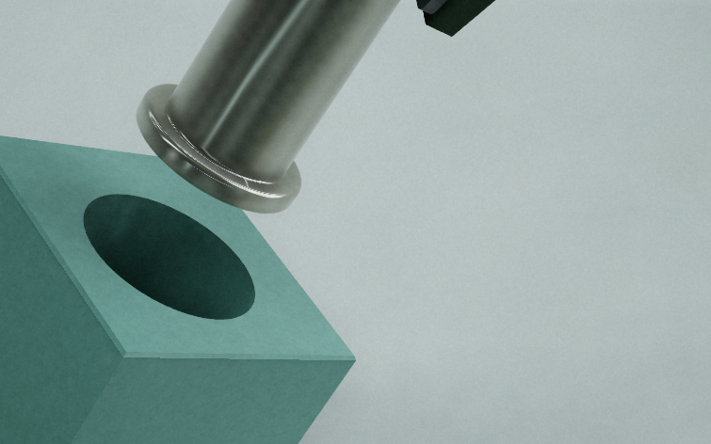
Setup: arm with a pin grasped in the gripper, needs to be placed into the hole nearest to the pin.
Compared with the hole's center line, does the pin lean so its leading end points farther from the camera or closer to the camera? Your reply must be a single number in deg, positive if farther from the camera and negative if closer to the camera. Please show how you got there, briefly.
Leading end at (214, 157)
20 mm back along its center line: (285, 46)
If it were straight, that would be at (281, 45)
The difference has a component of 1.0 px farther from the camera
At about 2.48 px/mm, that's 1.0 / 2.48 = 0.4 mm
Its rear end leans asin(0.4 / 20) = 1° that way, so its leading end points closer to the camera
Answer: -1

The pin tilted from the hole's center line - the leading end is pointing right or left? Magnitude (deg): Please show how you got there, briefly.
Leading end at (214, 157)
20 mm back along its center line: (285, 46)
If it were straight, that would be at (281, 45)
The difference has a component of 3.9 px right
At about 7.27 px/mm, that's 3.9 / 7.27 = 0.5 mm
Its rear end leans asin(0.5 / 20) = 1° that way, so its leading end points left
Answer: Left, 1 deg

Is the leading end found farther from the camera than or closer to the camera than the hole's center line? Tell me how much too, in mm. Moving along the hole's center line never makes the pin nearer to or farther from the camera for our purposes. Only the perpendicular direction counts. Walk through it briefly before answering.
Leading end at (214, 157), hole at (171, 255)
Gap along the axis ≈ 16.6 mm
Pushed straight in, it lands at (162, 243)
Its miss has a component of 5.3 px farther from the camera
Scale that way ≈ 3.15 px/mm
Offset = 5.3 / 3.15 = 1.7 mm
Answer: Farther, 1.7 mm
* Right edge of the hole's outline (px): (253, 304)
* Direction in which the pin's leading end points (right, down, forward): [-0.55, 0.72, 0.43]
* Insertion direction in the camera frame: [-0.53, 0.72, 0.45]
